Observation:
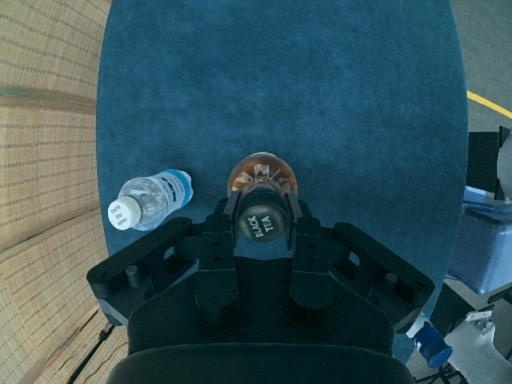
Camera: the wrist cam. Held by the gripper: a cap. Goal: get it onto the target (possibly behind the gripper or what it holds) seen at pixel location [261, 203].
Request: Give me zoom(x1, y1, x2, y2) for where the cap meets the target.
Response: zoom(210, 170, 310, 270)
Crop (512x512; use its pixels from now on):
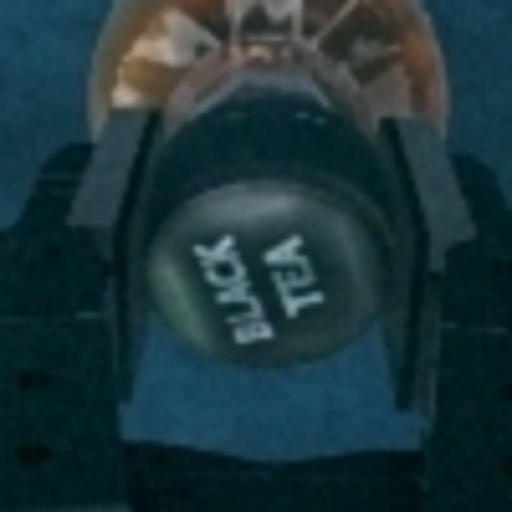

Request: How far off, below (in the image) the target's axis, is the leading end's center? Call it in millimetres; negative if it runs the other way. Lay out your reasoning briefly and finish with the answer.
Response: Leading end at (270, 198), target at (265, 172)
Gap along the axis ≈ 12.9 mm
Pushed straight on, it lands at (270, 174)
Its miss has a component of 1.4 px down in the image
Scale that way ≈ 7.24 px/mm
Offset = 1.4 / 7.24 = 0.2 mm
Final answer: +0.2

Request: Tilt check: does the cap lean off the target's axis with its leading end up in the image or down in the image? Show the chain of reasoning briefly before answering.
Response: Leading end at (270, 198)
10 mm back along its center line: (269, 248)
If it were straight, that would be at (269, 220)
The difference has a component of 29.7 px down in the image
At about 8.23 px/mm, that's 29.7 / 8.23 = 3.6 mm
Its tail end leans asin(3.6 / 10) = 21° that way, so its leading end points up in the image
Final answer: up

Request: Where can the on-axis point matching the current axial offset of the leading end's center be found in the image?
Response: (265, 196)
